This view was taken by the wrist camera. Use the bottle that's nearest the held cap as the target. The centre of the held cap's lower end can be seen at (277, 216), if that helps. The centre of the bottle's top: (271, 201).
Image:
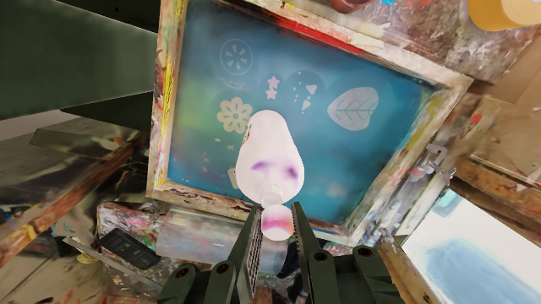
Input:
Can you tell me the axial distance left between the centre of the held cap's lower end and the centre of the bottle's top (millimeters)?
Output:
15 mm
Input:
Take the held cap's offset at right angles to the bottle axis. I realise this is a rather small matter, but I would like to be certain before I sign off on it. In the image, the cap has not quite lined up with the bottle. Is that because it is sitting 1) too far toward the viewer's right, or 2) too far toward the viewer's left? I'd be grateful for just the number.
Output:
1
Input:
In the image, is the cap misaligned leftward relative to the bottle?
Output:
No
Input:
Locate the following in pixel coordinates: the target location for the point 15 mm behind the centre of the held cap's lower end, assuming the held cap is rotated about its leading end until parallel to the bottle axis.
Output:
(278, 229)
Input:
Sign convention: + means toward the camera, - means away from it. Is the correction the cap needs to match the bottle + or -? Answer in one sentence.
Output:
The correction is +.
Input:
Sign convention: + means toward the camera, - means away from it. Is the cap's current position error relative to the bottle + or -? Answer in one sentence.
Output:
The error is -.
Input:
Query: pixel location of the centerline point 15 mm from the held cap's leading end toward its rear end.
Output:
(277, 230)
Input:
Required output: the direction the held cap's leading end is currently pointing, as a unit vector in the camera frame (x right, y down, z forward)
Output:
[-0.01, -0.44, 0.90]
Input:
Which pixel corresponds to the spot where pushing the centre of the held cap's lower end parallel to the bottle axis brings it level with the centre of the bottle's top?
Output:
(276, 205)
